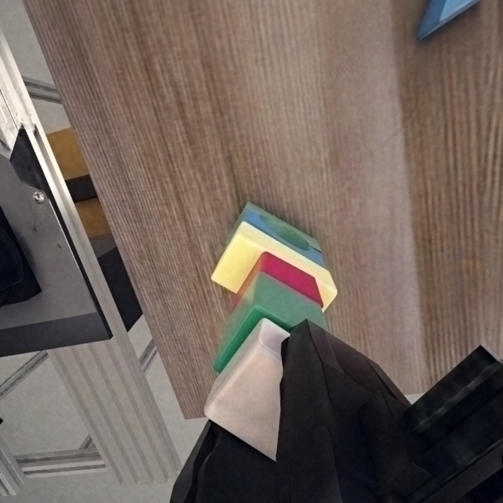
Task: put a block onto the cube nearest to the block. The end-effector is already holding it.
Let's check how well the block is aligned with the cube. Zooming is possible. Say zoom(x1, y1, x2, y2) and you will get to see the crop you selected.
zoom(160, 283, 380, 503)
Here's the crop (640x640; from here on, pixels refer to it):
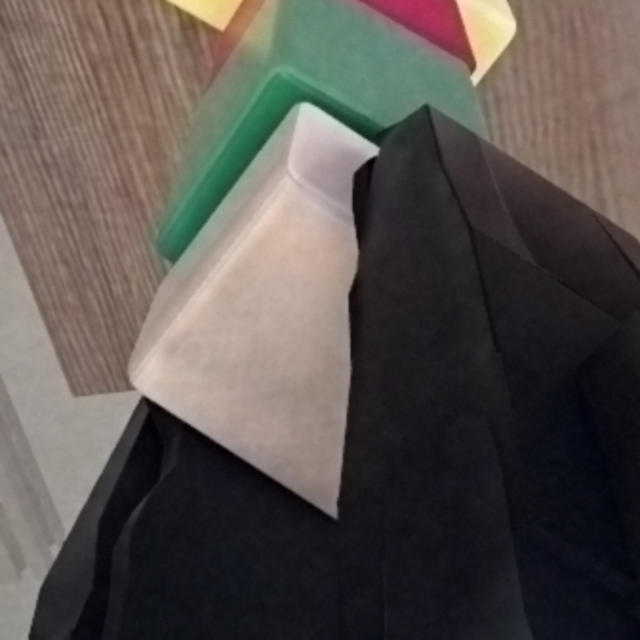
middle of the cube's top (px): (324, 227)
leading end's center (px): (345, 267)
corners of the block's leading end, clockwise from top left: (300, 91), (547, 253), (385, 427), (159, 280)
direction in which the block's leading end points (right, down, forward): [0.15, -0.26, 0.95]
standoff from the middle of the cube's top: 3.0 mm

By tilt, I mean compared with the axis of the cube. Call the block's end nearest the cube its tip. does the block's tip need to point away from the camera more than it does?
no

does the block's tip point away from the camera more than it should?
yes

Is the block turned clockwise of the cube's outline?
Yes.

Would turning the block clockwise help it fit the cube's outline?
No.

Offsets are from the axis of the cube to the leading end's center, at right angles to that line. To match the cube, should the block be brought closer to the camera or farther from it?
Closer

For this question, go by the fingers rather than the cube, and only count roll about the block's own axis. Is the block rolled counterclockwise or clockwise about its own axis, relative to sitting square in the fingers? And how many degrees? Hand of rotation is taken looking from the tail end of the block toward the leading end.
counterclockwise, 1°

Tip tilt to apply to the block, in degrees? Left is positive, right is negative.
+4°

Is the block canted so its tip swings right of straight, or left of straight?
Right

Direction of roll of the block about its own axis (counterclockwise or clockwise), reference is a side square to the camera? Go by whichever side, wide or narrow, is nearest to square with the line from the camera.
clockwise

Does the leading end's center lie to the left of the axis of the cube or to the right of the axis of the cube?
right

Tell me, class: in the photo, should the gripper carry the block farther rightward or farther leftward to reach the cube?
It should carry it farther leftward.
